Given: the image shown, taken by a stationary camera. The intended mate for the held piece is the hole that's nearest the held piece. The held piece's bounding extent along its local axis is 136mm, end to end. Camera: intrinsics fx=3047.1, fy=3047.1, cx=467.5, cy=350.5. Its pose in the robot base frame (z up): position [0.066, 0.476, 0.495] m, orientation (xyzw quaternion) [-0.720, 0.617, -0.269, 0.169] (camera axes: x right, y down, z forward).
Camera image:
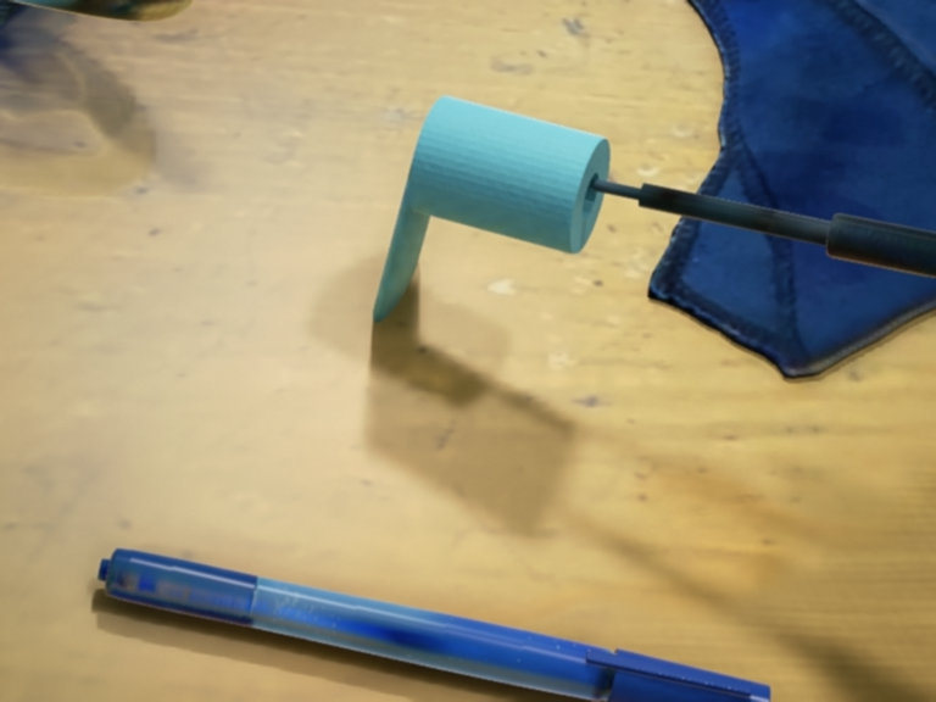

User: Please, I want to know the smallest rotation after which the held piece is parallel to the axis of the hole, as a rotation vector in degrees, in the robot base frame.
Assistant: [2, -1, -2]
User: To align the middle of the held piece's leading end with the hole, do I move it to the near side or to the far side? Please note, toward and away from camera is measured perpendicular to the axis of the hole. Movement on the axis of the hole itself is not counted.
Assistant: Far side
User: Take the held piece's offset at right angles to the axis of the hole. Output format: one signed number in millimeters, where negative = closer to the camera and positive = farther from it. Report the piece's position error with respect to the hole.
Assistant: -4.9
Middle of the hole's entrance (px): (590, 196)
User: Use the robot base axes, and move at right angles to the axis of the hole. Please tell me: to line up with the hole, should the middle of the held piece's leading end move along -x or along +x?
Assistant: +x
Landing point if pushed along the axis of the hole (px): (588, 183)
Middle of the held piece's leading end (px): (595, 185)
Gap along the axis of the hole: 1.5 mm
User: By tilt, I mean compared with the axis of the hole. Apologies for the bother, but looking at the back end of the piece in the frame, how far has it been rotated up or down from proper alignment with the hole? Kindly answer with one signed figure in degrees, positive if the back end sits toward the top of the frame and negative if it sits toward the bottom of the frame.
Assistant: +3°
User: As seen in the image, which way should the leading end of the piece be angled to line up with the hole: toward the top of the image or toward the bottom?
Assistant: top
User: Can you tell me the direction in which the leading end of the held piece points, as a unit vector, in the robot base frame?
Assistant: [0.23, 0.94, -0.25]
